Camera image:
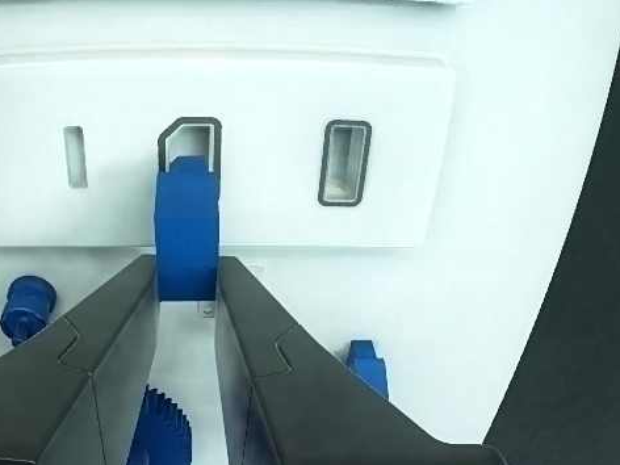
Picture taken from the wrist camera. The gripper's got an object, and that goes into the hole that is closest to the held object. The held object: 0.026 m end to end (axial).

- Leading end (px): [188, 187]
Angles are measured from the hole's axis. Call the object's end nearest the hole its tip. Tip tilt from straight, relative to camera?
4° toward the camera.
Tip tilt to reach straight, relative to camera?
4° away from the camera.
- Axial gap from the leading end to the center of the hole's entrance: 8.8 mm
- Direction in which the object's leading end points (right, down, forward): [0.03, -0.65, 0.76]
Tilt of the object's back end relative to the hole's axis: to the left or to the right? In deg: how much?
0 deg
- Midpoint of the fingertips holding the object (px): [195, 268]
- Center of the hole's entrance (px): [189, 162]
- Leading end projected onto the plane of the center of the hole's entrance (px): [188, 169]
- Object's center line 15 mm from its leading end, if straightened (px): [187, 222]
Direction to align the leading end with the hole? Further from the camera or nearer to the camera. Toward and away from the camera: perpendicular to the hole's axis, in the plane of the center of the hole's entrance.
Nearer
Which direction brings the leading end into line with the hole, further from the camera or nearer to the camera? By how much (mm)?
1.8 mm nearer
